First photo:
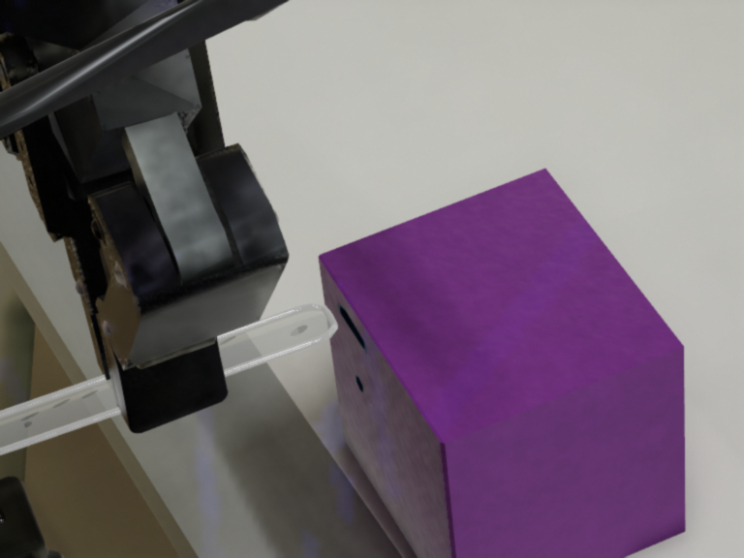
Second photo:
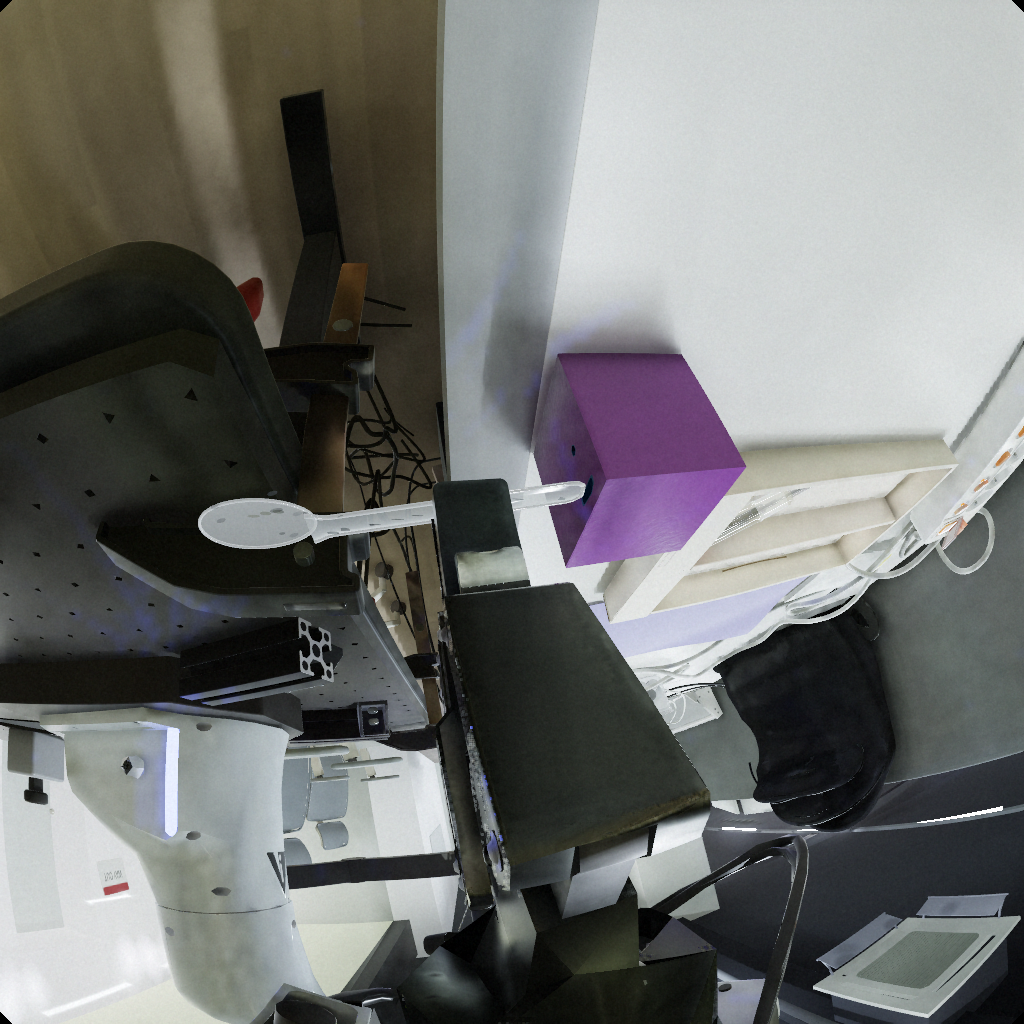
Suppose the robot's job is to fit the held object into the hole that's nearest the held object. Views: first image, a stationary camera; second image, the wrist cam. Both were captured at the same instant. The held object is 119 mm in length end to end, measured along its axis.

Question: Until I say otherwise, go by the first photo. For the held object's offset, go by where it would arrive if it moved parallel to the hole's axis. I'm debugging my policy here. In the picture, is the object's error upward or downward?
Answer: Upward
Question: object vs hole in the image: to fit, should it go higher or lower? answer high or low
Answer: low
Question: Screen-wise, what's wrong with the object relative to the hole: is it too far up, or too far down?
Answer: It's too far up on the screen.
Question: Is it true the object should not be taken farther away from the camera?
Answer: Yes
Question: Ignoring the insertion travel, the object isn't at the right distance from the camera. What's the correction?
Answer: Bring it closer to the camera.
